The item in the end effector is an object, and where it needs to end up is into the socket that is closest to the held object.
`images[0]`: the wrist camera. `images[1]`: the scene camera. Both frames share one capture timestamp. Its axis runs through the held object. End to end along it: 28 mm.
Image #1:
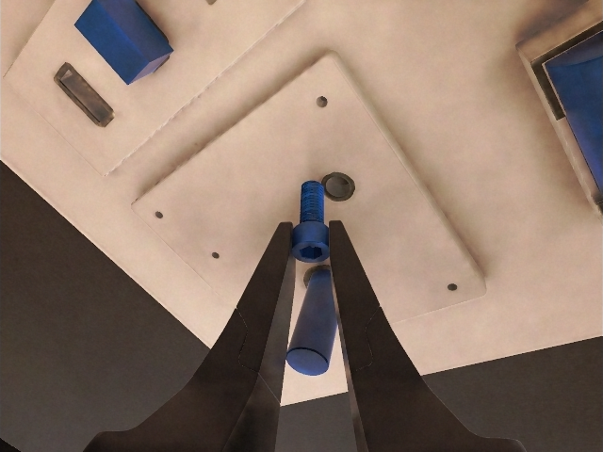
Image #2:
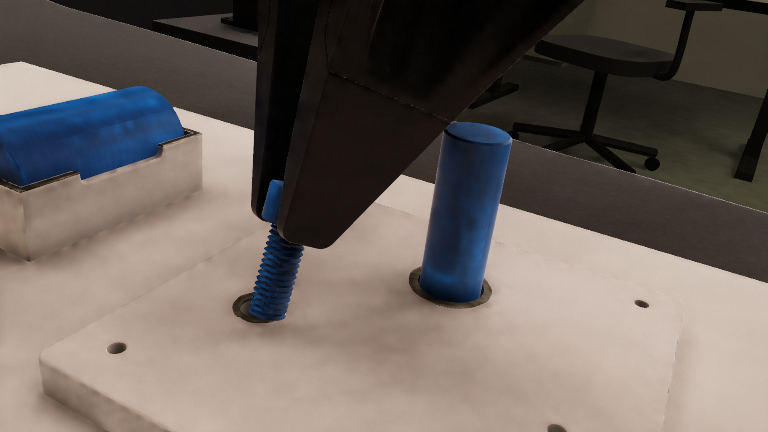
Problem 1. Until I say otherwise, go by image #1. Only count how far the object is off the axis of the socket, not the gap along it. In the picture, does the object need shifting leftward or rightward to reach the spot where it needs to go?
It needs shifting rightward.
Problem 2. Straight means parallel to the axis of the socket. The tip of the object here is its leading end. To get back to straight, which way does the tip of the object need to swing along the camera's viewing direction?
Away from the camera
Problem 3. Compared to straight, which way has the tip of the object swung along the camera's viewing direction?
Toward the camera
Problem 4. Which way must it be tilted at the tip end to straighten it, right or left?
right
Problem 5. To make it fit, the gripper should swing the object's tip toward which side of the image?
Right
